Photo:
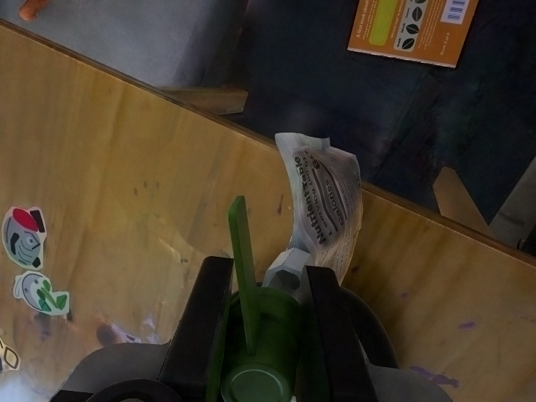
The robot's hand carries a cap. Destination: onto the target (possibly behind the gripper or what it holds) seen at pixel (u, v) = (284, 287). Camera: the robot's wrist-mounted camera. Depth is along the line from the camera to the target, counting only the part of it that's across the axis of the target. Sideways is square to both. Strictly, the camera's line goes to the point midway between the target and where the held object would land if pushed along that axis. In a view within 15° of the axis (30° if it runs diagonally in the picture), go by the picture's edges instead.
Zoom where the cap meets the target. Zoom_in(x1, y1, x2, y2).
zoom_in(160, 212, 350, 402)
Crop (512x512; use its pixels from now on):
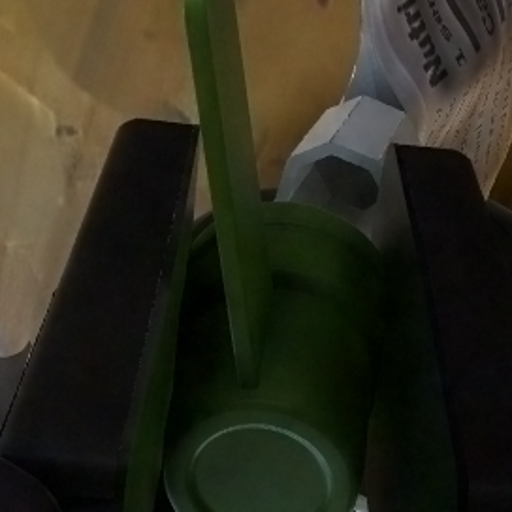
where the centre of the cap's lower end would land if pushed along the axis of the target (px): (328, 221)
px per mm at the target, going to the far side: 9.1

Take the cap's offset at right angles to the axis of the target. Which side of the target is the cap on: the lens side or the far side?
the far side

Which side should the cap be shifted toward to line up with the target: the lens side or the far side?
the lens side
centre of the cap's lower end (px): (285, 293)
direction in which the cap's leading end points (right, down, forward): [0.09, -0.29, 0.95]

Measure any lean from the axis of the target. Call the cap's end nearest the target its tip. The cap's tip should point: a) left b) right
b

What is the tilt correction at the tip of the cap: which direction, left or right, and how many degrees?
Right, 13°
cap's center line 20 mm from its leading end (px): (255, 484)
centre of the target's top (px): (337, 203)
